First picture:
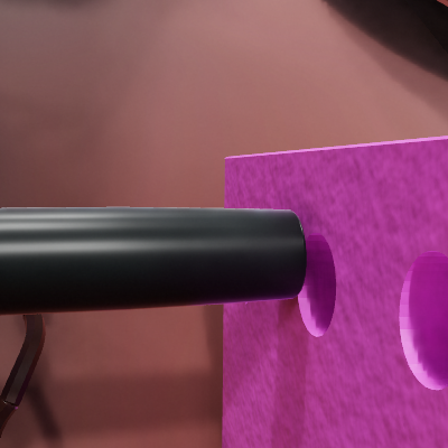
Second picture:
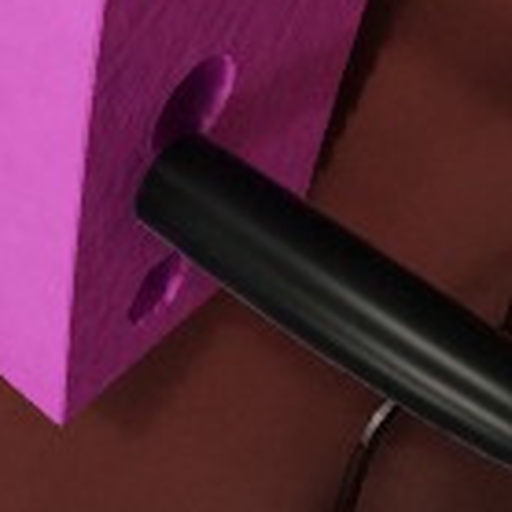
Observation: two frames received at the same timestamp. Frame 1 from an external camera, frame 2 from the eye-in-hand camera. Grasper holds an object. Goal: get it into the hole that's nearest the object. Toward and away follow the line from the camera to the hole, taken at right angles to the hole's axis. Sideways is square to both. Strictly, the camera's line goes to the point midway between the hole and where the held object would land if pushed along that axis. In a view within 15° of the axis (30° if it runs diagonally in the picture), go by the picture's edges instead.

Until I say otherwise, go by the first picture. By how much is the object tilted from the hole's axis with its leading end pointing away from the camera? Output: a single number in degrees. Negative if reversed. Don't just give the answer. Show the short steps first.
If it were straight, the object would be seen about 70° from end-on
It's seen about 72° from end-on
Its tail end leans 72 - 70 = 2° away from the camera, so its leading end points toward the camera
Answer: -2

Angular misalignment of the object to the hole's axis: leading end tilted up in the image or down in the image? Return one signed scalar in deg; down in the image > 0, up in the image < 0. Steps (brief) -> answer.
Leading end at [293, 254]
50 mm back along its center line: [40, 260]
If it were straight, that would be at [40, 251]
The difference has a component of 9.1 px down in the image
At about 5.29 px/mm, that's 9.1 / 5.29 = 1.7 mm
Its tail end leans asin(1.7 / 50) = 2° that way, so its leading end points up in the image
Answer: -2

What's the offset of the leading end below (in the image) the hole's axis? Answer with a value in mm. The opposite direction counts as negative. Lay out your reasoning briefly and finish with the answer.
Leading end at [293, 254], hole at [315, 284]
Gap along the axis ≈ 0.7 mm
Pushed straight in, it lands at [296, 254]
Its miss has a component of 30.4 px up in the image
Scale that way ≈ 4.66 px/mm
Offset = 30.4 / 4.66 = 6.5 mm
Answer: -6.5

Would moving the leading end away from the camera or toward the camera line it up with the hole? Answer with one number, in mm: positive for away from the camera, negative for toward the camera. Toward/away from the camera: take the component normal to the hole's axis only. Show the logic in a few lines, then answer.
The first picture: leading end at [293, 254], hole at [315, 284]
The second picture: leading end at [167, 174], hole at [194, 109]
Let g be the gap along the axis, d the offset away from the first picture's camera, and s the offset downward in the first picture
s ≈ -6.5 mm
In the first picture it looks 4.7 mm out along the axis: 0.93 g + 0.37 d + 0.01 s = 4.7
In the second picture it looks 12.1 mm across the axis (down is positive): 0.63 d - 0.78 s = 12.1
Solving: g = 0.7 mm, d = 11.2 mm
Answer: -11.2

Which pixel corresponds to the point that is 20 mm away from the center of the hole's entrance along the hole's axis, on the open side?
[219, 285]

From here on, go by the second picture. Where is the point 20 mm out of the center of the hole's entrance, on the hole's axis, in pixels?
[285, 171]

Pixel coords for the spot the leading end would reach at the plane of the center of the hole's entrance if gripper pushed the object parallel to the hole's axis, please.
[164, 172]

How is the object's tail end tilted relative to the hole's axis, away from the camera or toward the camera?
away

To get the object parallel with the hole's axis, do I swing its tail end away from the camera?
no

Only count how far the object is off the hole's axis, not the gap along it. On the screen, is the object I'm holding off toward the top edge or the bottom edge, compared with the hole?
bottom
